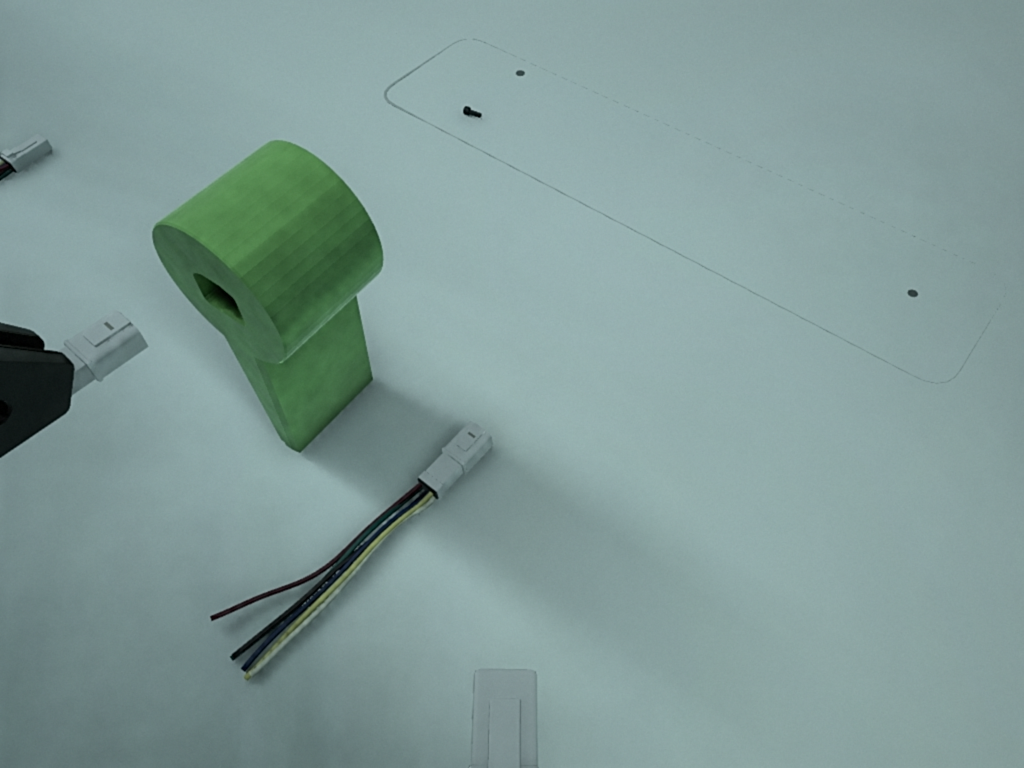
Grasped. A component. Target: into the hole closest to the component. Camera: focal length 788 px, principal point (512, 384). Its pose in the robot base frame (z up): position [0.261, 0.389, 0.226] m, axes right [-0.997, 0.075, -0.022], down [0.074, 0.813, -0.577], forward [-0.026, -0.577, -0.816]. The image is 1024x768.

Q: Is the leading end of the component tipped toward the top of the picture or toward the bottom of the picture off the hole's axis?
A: down
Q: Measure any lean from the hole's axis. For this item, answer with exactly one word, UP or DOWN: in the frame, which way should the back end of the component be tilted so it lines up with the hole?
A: DOWN
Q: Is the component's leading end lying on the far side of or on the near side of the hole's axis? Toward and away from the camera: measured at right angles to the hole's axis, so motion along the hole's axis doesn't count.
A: far side
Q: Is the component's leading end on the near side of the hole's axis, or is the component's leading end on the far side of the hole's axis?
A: far side
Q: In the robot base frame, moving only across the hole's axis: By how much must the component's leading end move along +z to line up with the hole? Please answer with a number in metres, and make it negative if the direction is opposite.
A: -0.0032
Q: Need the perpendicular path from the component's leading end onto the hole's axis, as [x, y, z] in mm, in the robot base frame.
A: [-5.8, 4.9, -3.2]
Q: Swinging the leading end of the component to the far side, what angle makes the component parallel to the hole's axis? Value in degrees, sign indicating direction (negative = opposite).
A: 4.6
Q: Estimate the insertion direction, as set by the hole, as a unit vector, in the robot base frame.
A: [-0.64, -0.77, 0.00]
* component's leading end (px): (132, 326)
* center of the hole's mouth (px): (218, 297)
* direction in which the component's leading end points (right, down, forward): [0.68, -0.60, 0.42]
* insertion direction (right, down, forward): [0.58, -0.67, 0.46]
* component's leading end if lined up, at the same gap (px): (157, 348)
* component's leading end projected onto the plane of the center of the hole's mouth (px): (194, 277)
